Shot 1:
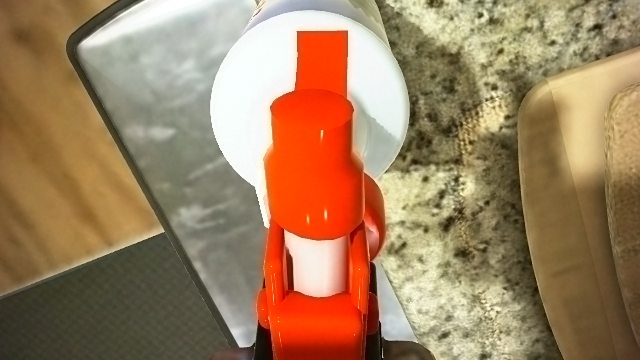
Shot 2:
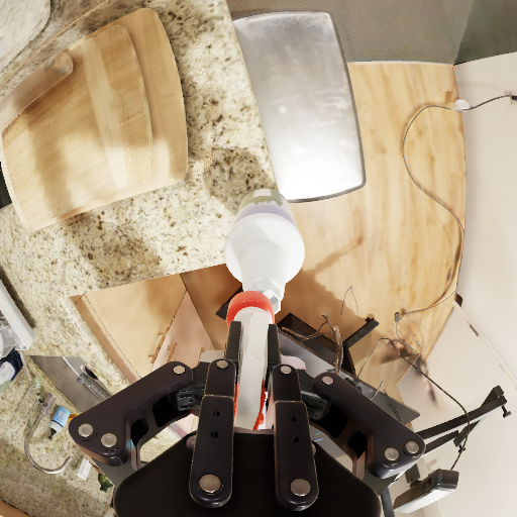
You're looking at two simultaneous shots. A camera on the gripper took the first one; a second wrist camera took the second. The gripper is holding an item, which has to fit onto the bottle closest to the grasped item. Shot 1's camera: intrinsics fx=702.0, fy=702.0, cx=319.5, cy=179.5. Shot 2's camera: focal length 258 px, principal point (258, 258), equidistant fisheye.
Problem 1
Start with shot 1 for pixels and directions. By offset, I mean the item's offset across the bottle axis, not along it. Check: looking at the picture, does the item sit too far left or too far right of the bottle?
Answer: Too far right
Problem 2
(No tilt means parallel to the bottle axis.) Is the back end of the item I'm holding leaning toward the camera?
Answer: No.
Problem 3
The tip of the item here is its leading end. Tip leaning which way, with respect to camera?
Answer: Toward the camera.
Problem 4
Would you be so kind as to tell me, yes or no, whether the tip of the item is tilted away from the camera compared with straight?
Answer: No
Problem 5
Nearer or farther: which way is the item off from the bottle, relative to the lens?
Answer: Nearer
